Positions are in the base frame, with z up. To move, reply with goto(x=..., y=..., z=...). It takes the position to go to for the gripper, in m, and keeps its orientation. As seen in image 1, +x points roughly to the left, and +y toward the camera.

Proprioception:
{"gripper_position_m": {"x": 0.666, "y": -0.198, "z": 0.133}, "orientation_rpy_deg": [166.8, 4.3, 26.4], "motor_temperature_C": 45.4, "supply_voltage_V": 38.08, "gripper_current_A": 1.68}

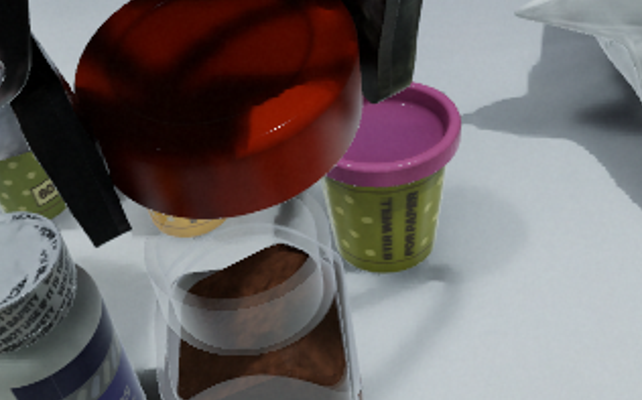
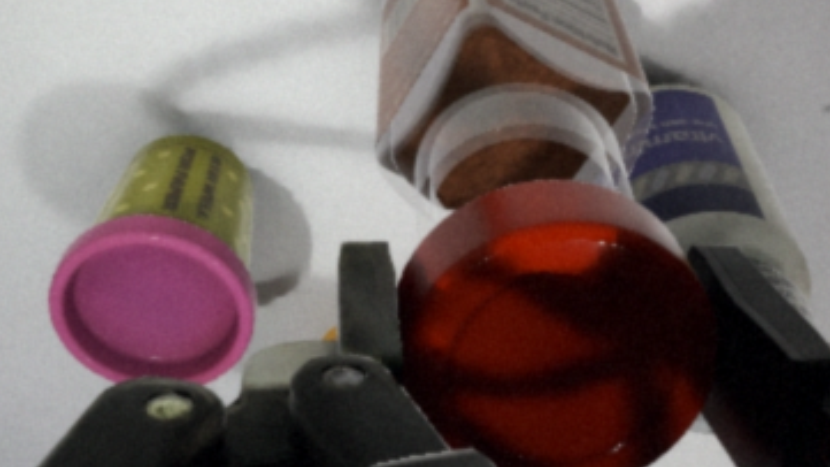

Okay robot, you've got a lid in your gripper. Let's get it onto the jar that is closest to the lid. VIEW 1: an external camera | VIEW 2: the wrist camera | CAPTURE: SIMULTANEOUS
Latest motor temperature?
45.4 C
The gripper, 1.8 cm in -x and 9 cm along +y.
goto(x=0.648, y=-0.108, z=0.133)
